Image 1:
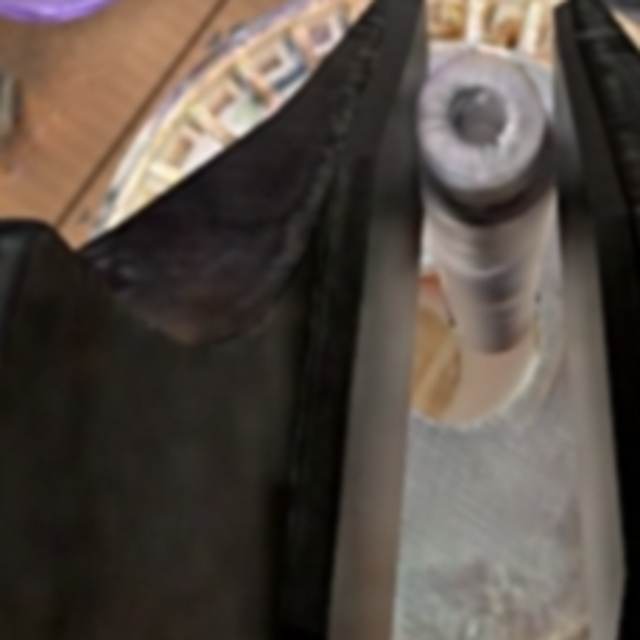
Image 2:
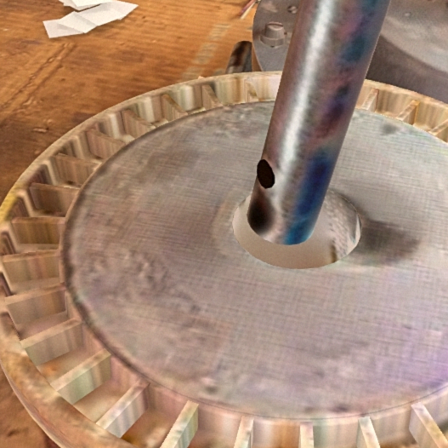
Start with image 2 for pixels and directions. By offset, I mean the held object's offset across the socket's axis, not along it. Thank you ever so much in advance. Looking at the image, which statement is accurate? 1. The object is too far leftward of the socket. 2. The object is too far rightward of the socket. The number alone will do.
1

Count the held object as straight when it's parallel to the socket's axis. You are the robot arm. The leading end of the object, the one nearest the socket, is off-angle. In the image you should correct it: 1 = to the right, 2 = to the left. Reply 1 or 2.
1

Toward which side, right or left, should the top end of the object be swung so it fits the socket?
left

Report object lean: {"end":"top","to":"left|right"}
{"end":"top","to":"right"}

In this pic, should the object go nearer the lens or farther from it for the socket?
Farther

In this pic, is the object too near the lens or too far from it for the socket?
Too near
